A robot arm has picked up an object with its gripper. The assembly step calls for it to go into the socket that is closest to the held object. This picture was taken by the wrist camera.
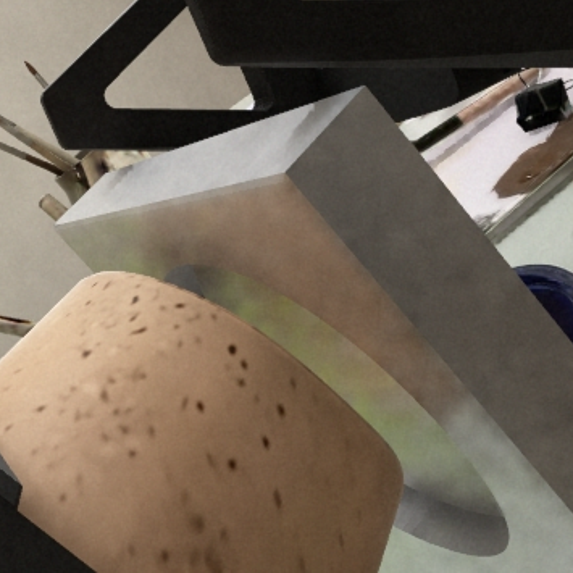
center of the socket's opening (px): (318, 411)
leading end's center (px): (234, 382)
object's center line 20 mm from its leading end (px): (182, 465)
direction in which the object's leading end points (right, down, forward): [0.53, -0.74, 0.41]
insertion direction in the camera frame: [0.65, -0.67, 0.37]
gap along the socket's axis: 7 mm
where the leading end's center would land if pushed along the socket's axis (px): (255, 357)
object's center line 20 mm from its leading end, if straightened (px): (171, 456)
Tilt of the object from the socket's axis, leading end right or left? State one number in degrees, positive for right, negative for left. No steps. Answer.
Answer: -8
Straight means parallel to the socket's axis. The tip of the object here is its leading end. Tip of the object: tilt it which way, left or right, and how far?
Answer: 8° to the right
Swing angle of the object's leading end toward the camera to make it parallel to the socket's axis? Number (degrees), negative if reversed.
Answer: +1
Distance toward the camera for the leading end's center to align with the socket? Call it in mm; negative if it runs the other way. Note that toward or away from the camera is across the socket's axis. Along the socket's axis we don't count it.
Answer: 0
